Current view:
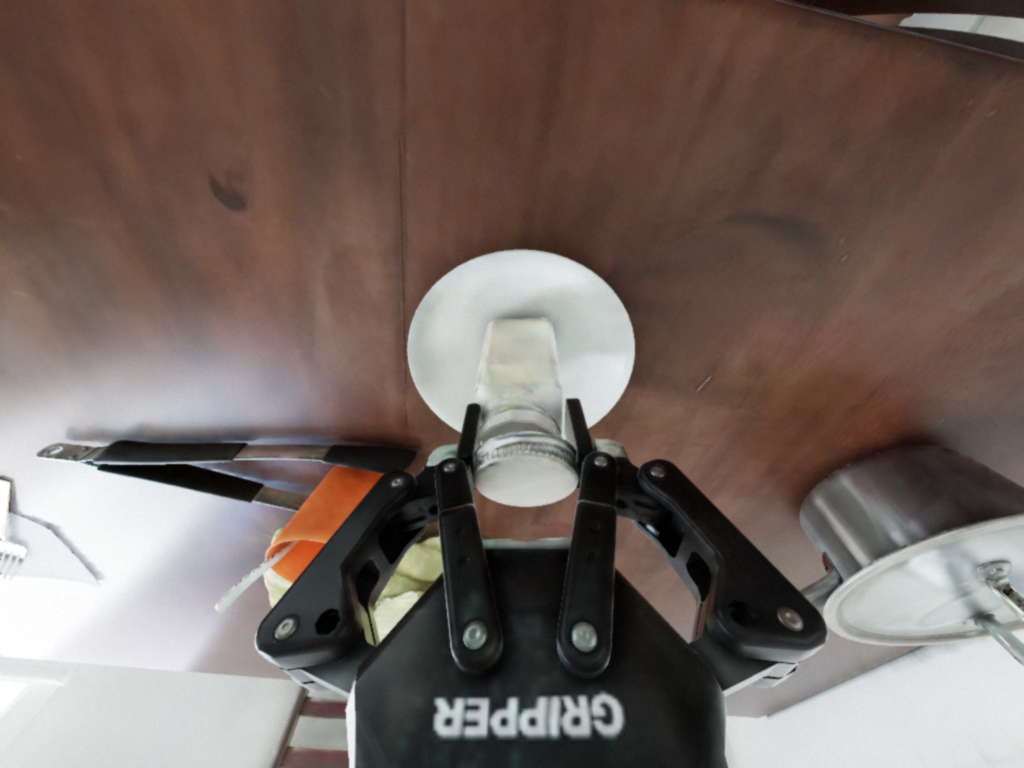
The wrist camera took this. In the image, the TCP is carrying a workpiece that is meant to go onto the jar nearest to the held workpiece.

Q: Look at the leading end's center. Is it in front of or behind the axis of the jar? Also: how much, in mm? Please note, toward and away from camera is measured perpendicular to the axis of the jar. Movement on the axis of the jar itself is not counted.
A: In front, 1.6 mm

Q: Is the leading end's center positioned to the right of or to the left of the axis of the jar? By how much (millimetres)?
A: Right, 2.7 mm

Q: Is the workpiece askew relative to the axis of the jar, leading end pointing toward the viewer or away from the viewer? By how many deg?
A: Toward, 11 deg

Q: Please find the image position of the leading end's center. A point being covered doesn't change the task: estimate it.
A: [525, 462]

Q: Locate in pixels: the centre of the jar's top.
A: [519, 452]

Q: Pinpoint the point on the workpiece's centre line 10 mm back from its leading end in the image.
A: [525, 483]

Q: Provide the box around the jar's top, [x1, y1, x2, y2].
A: [476, 419, 562, 480]

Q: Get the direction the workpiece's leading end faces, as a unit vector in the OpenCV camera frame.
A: [0.02, -0.71, 0.71]

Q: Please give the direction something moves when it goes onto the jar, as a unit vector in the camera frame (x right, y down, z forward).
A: [0.03, -0.56, 0.83]

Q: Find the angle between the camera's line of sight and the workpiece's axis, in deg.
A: 58 deg

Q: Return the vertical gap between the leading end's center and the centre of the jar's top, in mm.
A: 7.3 mm

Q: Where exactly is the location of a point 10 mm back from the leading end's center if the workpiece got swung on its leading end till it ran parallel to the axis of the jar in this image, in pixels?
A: [525, 481]

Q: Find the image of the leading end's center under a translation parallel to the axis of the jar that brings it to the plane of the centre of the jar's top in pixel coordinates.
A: [525, 449]

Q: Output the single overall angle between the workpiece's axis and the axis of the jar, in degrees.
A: 11 deg
